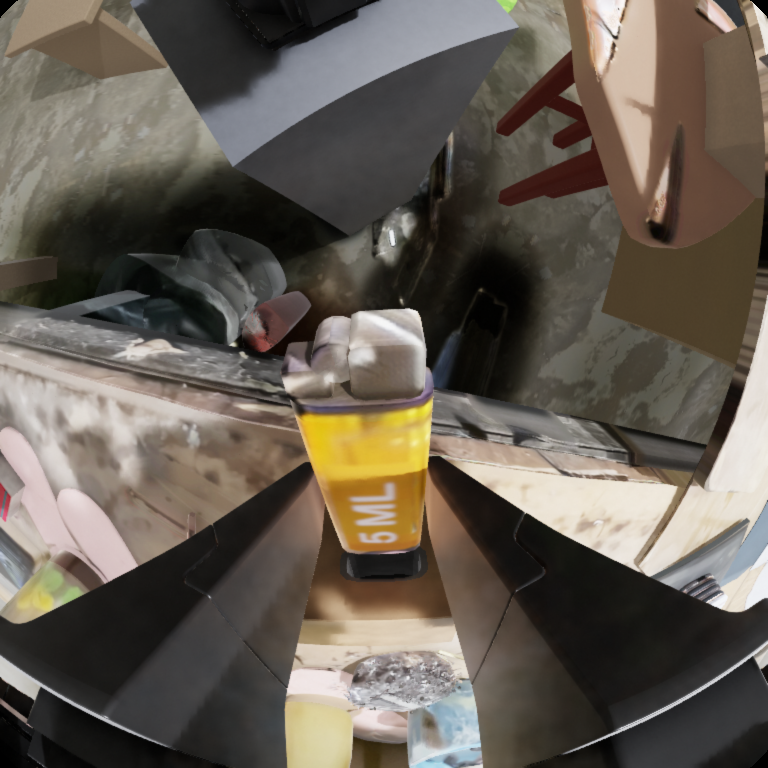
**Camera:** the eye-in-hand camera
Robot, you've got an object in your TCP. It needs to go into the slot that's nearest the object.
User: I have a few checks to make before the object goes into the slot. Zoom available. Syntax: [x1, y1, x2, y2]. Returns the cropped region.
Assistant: [170, 250, 570, 650]
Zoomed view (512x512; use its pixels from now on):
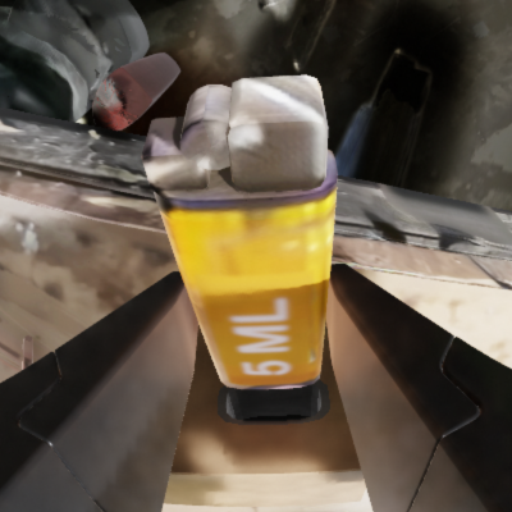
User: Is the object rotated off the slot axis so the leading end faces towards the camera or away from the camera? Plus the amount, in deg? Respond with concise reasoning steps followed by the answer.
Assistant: If it were straight, the object would be seen about 30° from end-on
It's seen about 23° from end-on
Its rear end leans 30 - 23 = 7° towards the camera, so its leading end points away from the camera
Answer: away, 7 degrees
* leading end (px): (270, 370)
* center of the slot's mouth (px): (273, 401)
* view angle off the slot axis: 26 degrees
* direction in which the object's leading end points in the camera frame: [0.04, 0.73, 0.68]
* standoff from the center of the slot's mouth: 18.9 mm
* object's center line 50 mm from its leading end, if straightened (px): (253, 232)
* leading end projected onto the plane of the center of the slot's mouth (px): (273, 401)
